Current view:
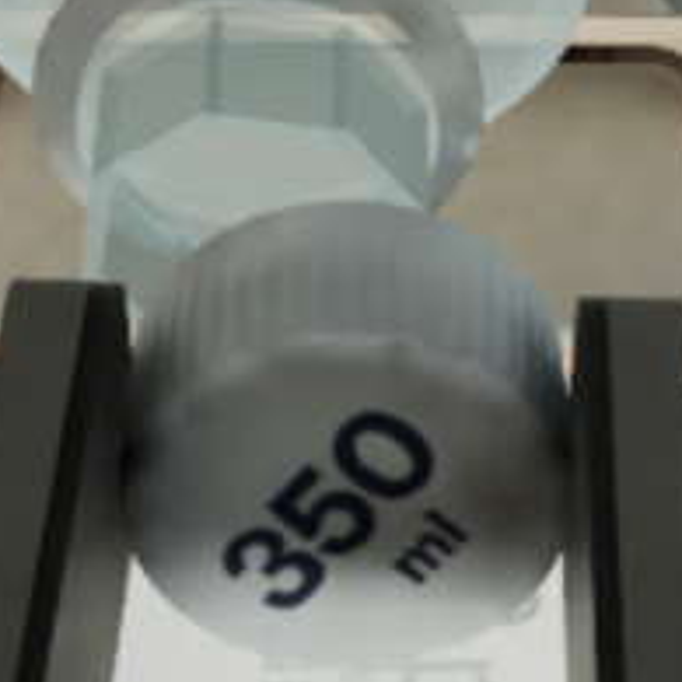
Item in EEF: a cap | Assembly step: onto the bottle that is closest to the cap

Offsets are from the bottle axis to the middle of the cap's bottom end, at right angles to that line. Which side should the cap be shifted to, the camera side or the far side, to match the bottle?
The camera side, 6.7 mm.

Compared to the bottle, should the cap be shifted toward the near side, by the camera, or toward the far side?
Toward the near side, 6.7 mm.

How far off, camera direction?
6.7 mm too far from the camera.

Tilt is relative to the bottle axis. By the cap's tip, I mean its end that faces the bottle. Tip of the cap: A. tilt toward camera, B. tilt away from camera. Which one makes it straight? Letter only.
A

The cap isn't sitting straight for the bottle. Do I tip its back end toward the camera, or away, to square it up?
Away

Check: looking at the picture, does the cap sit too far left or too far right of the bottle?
Too far right

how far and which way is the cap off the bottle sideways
6.6 mm right
